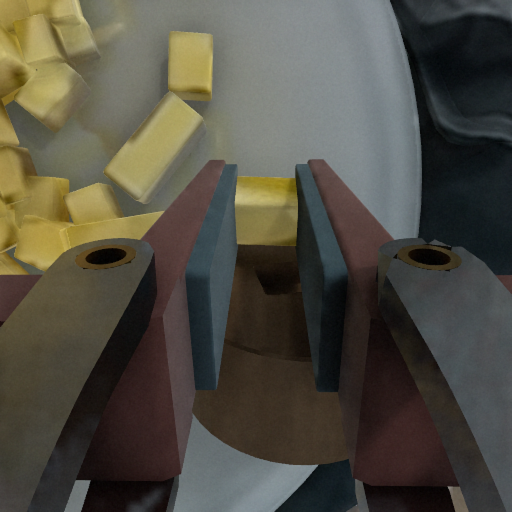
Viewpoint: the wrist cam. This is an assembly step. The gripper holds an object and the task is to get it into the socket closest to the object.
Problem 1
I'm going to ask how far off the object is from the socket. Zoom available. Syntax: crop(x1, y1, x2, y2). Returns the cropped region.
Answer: crop(150, 80, 420, 350)
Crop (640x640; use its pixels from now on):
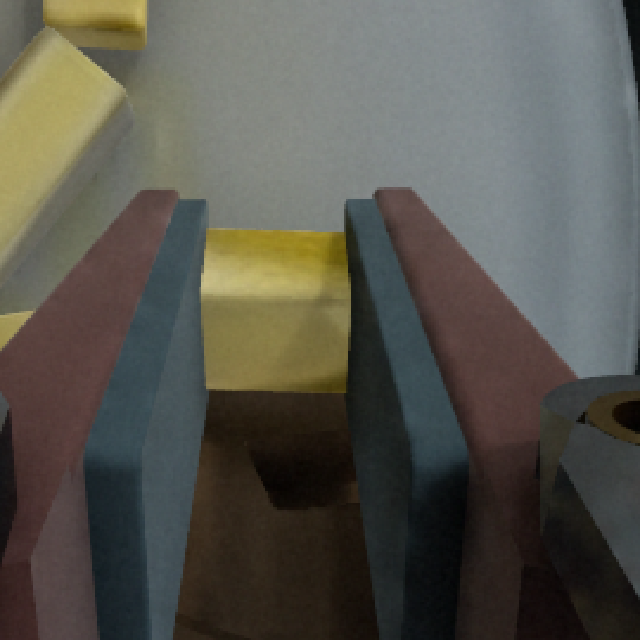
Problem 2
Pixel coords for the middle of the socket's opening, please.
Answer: (354, 463)
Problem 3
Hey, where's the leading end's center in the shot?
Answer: (265, 356)
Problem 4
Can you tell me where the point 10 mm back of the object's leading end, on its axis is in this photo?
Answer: (269, 275)
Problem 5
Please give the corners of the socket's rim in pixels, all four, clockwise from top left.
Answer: (241, 440), (421, 421), (476, 487), (276, 512)
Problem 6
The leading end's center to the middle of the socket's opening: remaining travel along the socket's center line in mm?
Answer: 10 mm
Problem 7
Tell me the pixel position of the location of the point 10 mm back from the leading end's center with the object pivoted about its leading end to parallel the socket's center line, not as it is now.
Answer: (268, 266)
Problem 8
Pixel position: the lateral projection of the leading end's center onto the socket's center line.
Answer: (361, 380)
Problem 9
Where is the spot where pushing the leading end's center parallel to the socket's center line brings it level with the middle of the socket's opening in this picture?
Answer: (263, 436)
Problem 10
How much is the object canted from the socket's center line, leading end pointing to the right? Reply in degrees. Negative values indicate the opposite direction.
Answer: -1.2
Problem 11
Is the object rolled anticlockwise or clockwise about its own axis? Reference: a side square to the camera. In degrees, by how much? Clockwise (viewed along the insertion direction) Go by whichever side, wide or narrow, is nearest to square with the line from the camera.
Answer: Anticlockwise, 1.1°
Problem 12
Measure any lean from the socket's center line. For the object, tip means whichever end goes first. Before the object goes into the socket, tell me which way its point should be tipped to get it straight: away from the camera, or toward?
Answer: Toward
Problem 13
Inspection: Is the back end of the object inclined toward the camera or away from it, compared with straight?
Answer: The back end is inclined 11.7° toward the camera.
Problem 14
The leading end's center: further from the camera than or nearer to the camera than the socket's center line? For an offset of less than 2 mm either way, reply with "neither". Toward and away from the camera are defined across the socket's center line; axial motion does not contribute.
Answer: Further
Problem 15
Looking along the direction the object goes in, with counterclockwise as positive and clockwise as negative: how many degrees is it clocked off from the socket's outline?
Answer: -14.7°
